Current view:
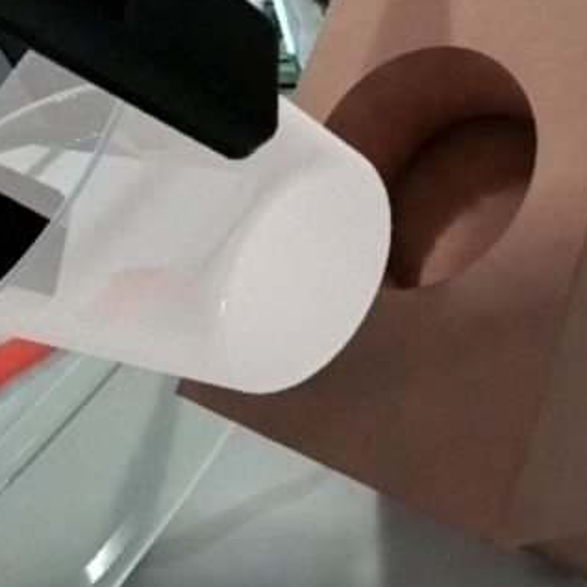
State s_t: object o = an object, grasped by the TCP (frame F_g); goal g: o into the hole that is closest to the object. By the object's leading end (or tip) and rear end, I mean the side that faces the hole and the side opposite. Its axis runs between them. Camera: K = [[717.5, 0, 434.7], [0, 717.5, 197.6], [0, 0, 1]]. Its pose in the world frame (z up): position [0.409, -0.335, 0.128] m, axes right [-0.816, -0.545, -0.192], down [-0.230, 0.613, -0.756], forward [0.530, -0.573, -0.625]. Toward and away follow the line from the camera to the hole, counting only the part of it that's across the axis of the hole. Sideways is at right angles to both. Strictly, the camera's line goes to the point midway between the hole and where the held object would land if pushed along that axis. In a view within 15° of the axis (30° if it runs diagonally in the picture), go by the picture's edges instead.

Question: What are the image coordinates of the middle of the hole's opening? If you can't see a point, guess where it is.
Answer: (412, 161)
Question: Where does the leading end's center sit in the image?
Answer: (301, 268)
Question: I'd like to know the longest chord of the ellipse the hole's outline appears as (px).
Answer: 262
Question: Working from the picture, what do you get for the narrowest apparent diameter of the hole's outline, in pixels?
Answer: 209
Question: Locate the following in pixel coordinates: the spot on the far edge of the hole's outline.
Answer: (326, 119)
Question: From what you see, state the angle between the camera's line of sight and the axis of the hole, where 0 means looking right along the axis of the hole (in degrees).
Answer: 37
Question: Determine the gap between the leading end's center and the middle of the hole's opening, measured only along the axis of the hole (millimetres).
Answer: 6
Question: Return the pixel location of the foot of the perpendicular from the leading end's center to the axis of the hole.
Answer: (395, 148)
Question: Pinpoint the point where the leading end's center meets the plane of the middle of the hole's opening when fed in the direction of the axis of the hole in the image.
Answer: (322, 277)
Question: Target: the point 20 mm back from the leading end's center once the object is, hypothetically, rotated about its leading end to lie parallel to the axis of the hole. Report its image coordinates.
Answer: (221, 234)
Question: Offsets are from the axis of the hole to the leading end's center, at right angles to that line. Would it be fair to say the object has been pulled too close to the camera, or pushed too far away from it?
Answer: pushed
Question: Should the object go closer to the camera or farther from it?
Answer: Closer
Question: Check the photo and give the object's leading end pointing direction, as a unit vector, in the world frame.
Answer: [-0.22, -0.47, -0.86]
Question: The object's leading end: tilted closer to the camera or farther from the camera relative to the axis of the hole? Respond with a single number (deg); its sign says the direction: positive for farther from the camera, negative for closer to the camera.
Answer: -13
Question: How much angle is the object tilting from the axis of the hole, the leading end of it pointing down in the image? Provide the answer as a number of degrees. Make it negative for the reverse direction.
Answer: 0
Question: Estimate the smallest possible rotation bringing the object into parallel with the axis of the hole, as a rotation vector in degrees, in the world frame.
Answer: [-2, -11, 7]
